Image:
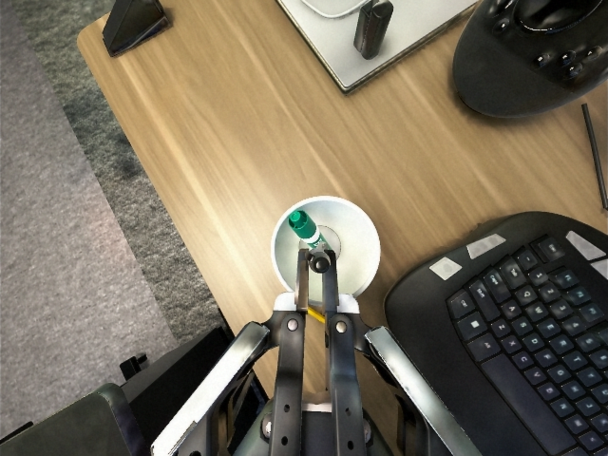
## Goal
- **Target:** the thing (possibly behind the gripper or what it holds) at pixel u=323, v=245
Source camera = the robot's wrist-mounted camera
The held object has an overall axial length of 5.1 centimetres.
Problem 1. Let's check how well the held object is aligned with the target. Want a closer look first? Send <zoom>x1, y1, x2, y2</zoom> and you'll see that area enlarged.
<zoom>280, 210, 380, 310</zoom>
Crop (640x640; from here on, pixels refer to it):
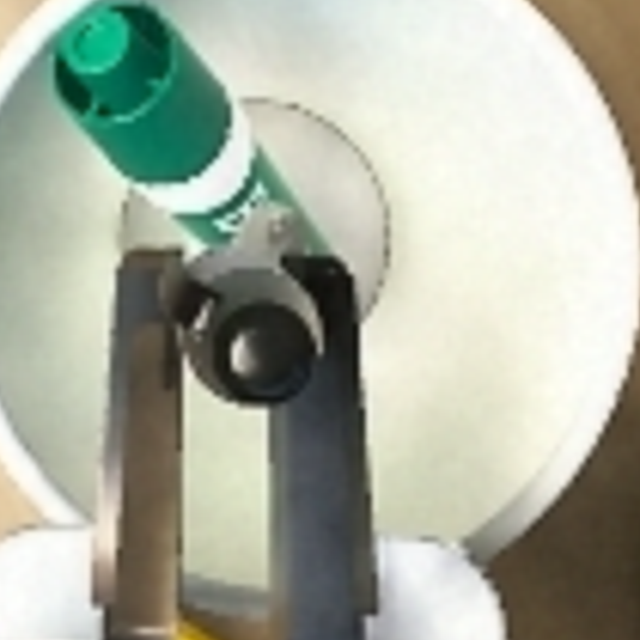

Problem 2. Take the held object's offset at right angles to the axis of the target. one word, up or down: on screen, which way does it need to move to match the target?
up

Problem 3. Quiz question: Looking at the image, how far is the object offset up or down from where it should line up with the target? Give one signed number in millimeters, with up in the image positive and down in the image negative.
-7.7 mm

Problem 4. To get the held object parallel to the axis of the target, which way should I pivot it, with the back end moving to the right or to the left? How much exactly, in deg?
left, 2°

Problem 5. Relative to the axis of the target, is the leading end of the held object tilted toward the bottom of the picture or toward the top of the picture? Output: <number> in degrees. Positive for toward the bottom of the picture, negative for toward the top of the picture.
1

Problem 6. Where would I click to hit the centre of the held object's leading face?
(228, 301)

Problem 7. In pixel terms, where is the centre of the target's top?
(278, 225)

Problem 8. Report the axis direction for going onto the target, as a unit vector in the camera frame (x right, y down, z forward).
[0.05, 0.07, 1.00]

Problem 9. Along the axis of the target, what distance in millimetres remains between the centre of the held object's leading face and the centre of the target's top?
Unclear from nearly end-on: probably 18 to 35 mm. A side view would settle it.

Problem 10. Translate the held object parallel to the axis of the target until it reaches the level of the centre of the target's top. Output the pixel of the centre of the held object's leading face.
(225, 286)

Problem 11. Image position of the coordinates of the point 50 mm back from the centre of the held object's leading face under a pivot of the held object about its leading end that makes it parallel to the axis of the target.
(237, 362)

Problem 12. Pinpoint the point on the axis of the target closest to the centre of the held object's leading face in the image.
(290, 230)
